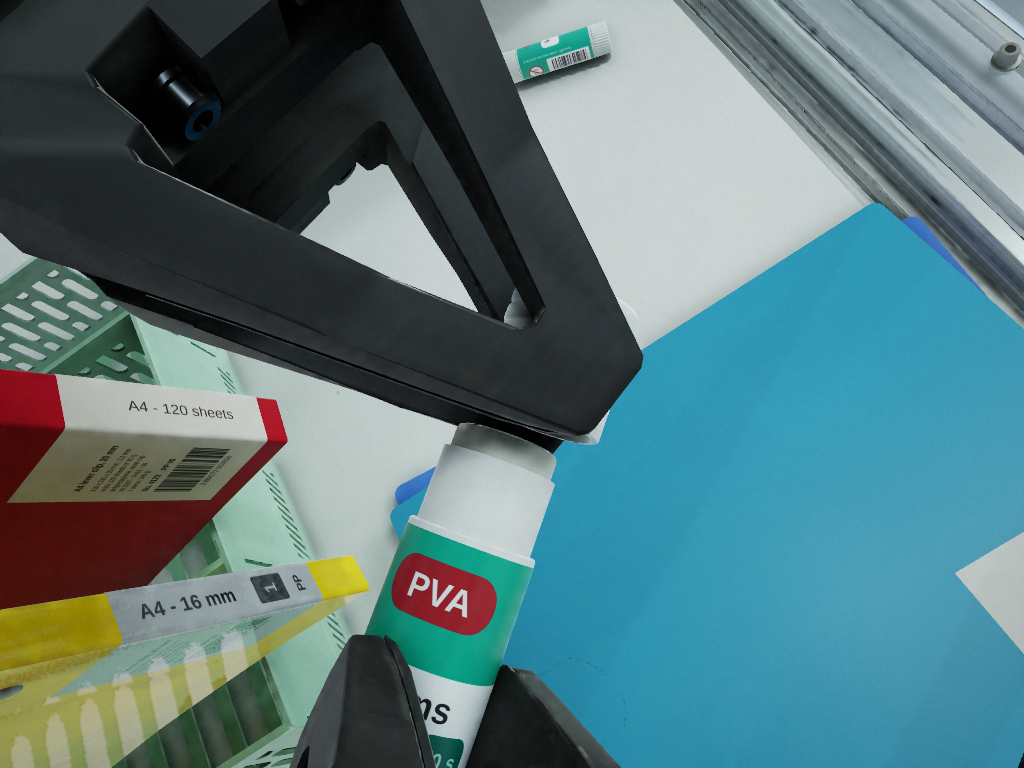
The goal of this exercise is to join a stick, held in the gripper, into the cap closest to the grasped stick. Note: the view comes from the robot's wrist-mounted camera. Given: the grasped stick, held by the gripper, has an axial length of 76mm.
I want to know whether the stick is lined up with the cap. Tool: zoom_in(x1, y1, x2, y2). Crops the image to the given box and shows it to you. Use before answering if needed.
zoom_in(190, 298, 660, 768)
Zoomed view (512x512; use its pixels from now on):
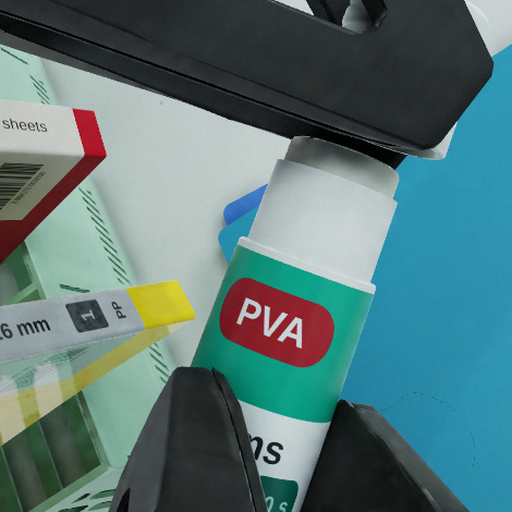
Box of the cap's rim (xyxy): [315, 109, 437, 157]
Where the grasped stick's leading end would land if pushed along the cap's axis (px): (356, 128)
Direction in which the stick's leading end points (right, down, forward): [0.34, -0.92, 0.19]
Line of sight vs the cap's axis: 81 degrees
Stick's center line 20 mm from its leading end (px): (295, 296)
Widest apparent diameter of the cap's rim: 131 px
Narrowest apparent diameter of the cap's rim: 20 px
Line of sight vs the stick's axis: 83 degrees
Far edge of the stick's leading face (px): (345, 160)
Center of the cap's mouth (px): (375, 134)

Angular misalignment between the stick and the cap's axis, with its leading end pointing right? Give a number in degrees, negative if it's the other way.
0
